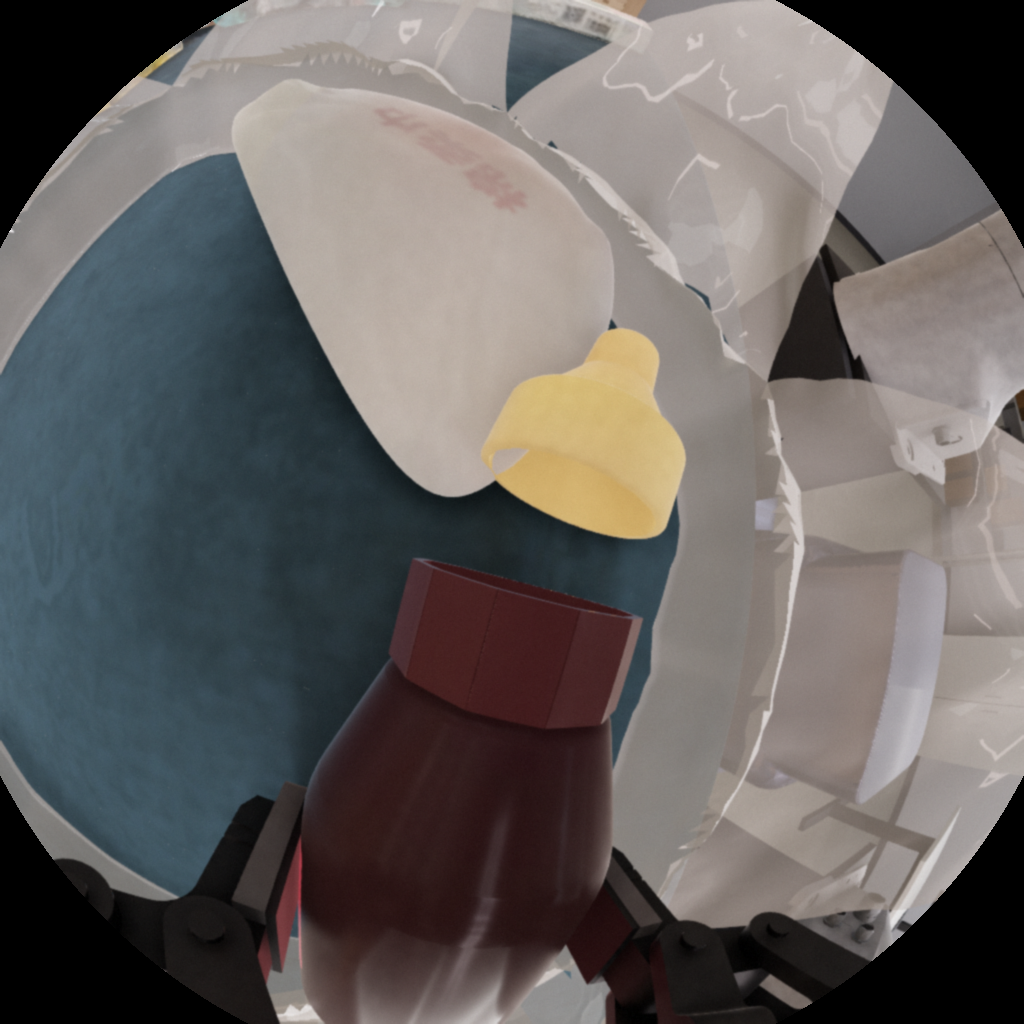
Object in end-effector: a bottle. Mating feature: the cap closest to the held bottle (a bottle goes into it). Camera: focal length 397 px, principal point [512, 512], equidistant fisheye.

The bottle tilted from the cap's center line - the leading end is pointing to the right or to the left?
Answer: left
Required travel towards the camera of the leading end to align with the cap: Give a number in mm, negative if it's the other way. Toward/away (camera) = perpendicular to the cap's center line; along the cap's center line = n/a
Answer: -18.4
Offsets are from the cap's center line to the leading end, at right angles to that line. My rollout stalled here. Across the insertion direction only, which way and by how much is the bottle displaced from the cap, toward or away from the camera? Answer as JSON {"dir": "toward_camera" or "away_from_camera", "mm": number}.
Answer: {"dir": "toward_camera", "mm": 18.4}
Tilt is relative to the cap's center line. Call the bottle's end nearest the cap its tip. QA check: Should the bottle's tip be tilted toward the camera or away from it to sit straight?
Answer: The tip should be tilted 7° away from the camera.
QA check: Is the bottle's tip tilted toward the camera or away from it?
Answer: The tip is tilted 7° toward the camera.
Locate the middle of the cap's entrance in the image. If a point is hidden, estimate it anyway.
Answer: [569, 497]
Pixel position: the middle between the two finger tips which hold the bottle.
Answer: [436, 851]
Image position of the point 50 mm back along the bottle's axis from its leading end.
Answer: [455, 835]
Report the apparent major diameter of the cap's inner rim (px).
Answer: 179 px
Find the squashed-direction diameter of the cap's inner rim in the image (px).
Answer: 58 px
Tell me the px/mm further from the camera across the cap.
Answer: 1.4
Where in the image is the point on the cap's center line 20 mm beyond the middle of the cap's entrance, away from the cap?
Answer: [533, 583]
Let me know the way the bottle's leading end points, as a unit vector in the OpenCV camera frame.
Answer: [0.26, -0.96, 0.12]
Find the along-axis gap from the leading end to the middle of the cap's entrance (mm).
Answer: 22.6 mm
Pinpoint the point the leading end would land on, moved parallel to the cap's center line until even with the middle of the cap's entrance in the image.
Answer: [580, 465]
